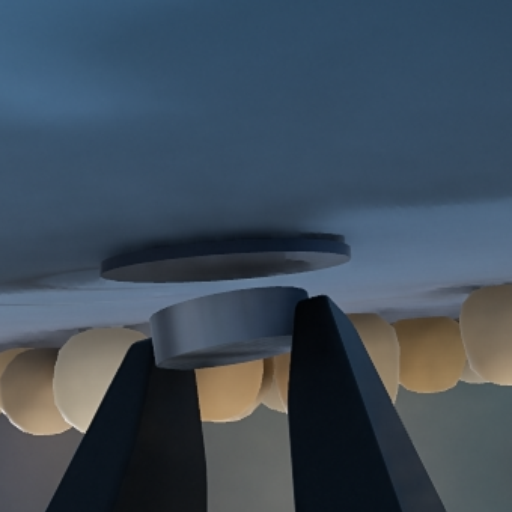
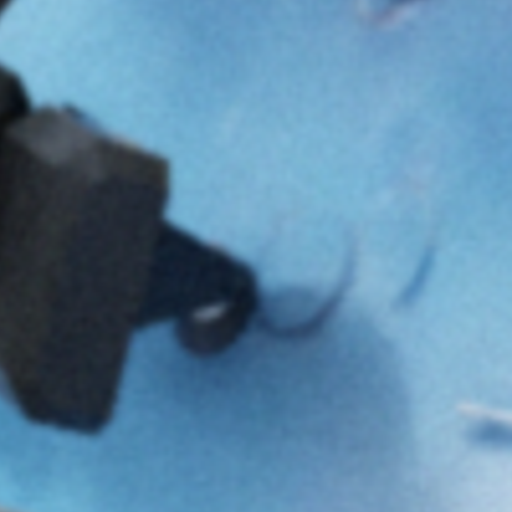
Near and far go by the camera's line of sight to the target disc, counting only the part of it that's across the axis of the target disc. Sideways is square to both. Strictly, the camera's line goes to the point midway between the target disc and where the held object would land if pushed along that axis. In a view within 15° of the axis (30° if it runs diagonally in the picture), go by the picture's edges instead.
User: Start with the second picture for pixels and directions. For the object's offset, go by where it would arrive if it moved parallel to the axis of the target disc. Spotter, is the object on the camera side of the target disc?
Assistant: Yes

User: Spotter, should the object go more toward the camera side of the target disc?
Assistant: No

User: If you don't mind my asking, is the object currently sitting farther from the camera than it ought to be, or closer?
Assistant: closer

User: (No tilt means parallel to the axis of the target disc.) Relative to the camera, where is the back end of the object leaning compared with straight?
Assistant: Away from the camera

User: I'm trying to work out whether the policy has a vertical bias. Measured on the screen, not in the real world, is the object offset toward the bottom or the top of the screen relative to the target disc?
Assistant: Top

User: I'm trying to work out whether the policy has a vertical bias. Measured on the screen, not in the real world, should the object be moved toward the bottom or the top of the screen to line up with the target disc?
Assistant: Bottom

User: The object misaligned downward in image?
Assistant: No

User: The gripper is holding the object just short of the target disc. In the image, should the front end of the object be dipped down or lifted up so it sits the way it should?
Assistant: down

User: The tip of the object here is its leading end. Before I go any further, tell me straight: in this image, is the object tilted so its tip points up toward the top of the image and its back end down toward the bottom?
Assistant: Yes
